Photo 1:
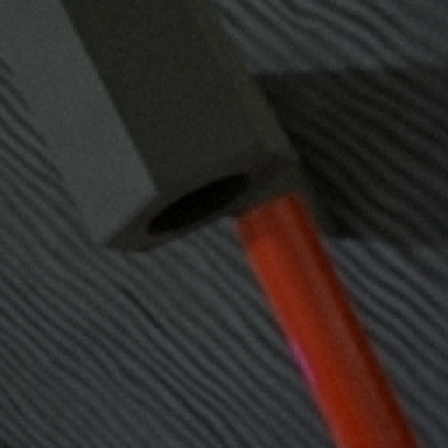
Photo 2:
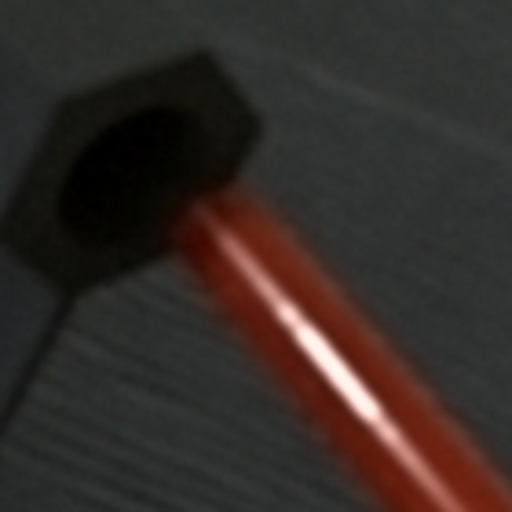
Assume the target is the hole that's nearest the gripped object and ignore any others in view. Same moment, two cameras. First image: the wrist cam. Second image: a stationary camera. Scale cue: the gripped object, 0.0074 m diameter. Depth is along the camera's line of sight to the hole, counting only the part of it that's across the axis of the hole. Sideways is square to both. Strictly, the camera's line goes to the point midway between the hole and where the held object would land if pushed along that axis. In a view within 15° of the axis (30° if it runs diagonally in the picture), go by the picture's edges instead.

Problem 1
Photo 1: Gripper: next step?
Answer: Tilt the gripped object's rear end 2 degrees to the right and 4 degrees toward the viewer, pivoting on its leading end. Move the gripped object 5.8 mm to the left. Then guide it straight in.

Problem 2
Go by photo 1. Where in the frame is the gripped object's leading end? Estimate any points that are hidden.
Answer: (266, 209)

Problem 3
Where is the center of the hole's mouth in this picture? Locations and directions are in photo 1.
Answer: (200, 204)

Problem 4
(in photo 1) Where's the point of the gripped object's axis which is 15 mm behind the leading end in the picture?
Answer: (329, 342)

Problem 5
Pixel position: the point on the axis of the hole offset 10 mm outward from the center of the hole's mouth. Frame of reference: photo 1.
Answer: (244, 288)

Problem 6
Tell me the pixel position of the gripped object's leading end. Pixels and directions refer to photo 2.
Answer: (215, 225)

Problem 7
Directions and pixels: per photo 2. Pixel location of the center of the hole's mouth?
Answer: (137, 178)

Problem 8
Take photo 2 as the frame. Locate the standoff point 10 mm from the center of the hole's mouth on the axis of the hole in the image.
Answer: (219, 260)

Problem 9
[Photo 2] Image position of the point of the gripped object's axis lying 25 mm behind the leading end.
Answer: (406, 451)

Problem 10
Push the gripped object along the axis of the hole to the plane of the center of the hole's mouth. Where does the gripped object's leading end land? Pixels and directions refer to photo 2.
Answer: (185, 196)

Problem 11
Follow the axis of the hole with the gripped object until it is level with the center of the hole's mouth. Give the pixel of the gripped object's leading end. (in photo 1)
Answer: (249, 178)
